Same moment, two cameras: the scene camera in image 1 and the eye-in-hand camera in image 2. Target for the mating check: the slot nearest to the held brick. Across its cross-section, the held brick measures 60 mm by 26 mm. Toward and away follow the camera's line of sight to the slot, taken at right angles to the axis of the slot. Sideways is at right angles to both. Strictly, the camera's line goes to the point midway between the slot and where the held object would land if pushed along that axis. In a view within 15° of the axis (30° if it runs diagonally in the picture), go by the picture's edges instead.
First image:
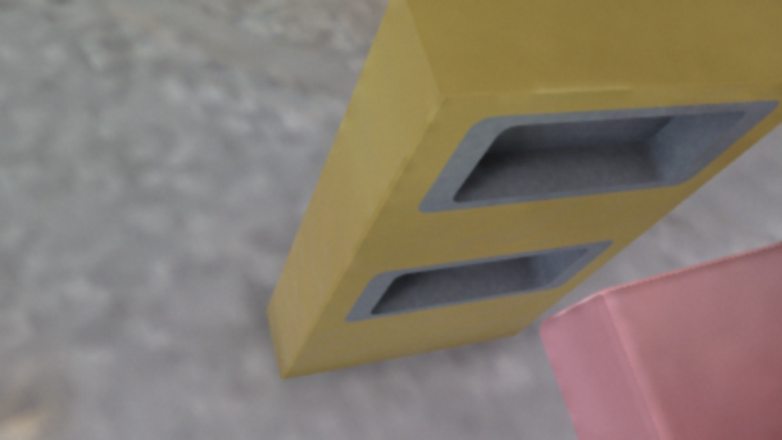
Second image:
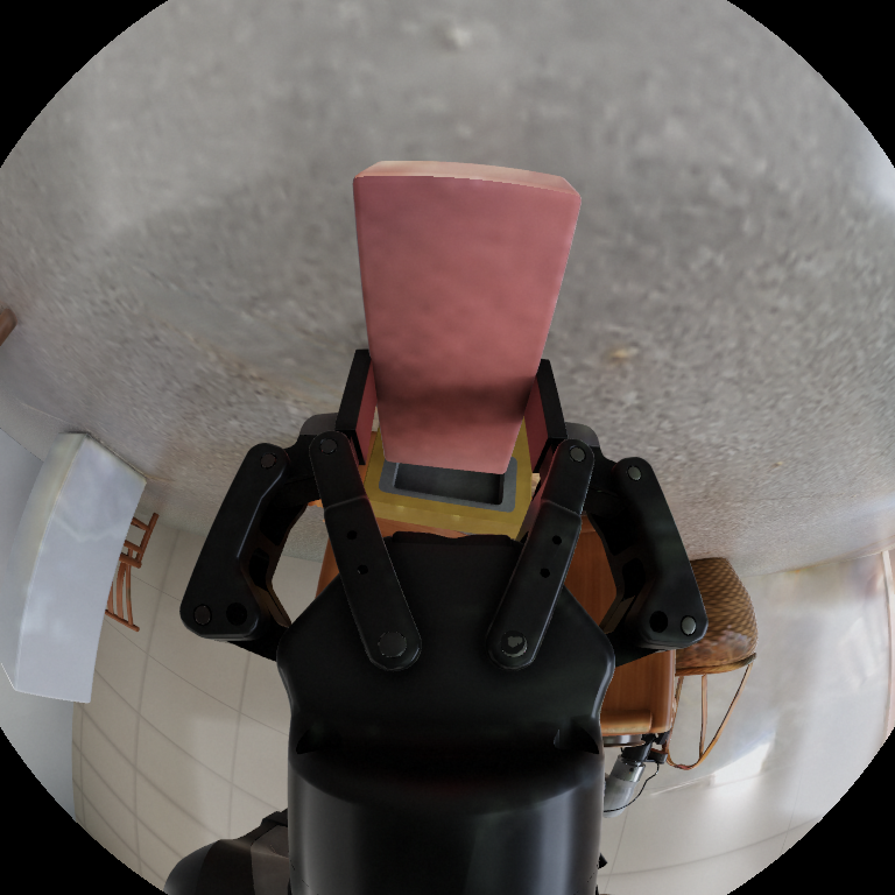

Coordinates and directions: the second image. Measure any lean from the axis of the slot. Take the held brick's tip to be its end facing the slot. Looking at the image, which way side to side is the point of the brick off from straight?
Right
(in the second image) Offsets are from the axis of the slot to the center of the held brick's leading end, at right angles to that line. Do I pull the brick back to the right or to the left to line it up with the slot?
right
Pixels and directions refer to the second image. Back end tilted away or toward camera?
away
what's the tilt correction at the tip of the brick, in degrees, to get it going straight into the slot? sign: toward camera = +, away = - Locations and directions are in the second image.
-5.9°
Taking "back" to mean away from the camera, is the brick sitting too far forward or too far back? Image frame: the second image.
too far forward
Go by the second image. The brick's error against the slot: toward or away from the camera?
Toward
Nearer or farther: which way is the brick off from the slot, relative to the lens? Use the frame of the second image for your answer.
Nearer
